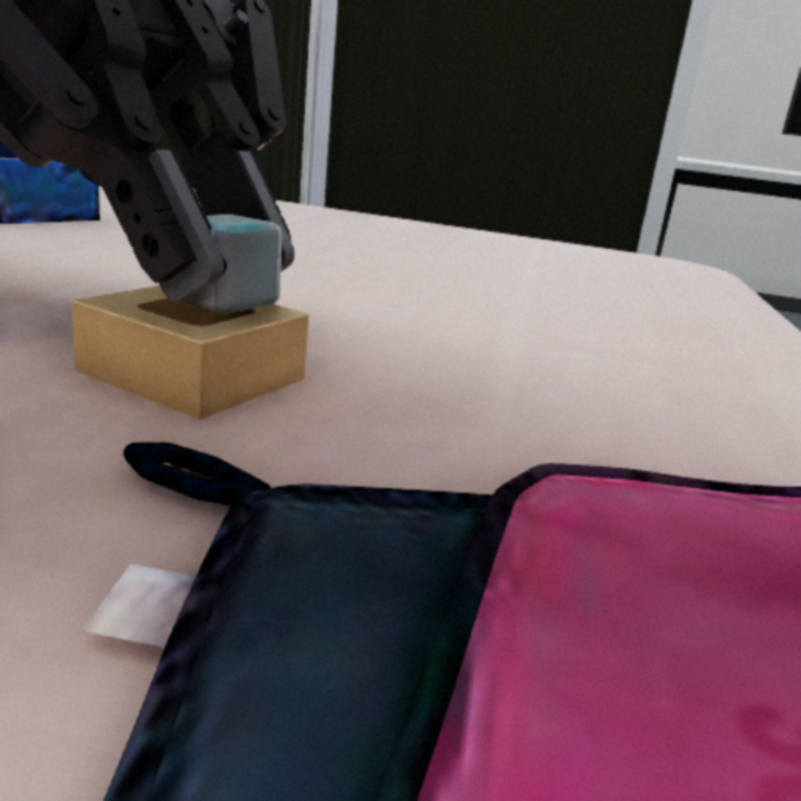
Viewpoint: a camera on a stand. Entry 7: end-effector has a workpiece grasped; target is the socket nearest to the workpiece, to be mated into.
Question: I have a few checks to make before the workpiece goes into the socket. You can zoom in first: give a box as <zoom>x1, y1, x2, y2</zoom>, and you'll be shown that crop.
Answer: <zoom>50, 140, 360, 450</zoom>
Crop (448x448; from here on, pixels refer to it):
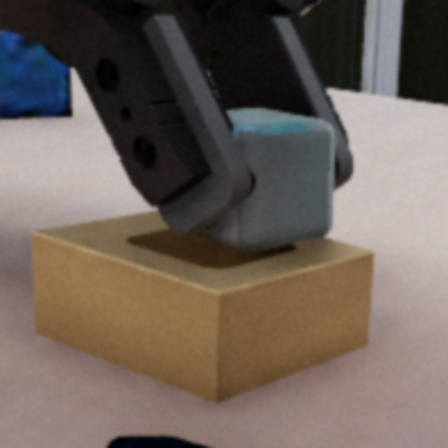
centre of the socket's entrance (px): (212, 243)
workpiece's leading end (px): (255, 235)
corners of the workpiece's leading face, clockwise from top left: (170, 231), (261, 218), (339, 239), (248, 255)
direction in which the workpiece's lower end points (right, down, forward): [-0.07, 0.94, 0.34]
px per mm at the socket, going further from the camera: 1.2
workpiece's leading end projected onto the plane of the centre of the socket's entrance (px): (254, 248)
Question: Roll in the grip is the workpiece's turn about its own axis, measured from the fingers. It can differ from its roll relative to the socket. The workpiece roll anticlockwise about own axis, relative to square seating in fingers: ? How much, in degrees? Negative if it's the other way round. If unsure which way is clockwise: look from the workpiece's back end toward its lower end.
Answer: -9
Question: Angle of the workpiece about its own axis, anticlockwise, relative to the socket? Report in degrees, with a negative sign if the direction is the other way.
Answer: -9
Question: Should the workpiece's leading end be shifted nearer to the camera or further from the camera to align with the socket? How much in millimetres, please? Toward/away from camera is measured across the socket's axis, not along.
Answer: further, 2 mm
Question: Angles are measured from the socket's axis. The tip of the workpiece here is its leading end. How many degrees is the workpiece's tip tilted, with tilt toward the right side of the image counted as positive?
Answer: 2°
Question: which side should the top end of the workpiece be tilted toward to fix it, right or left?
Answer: right
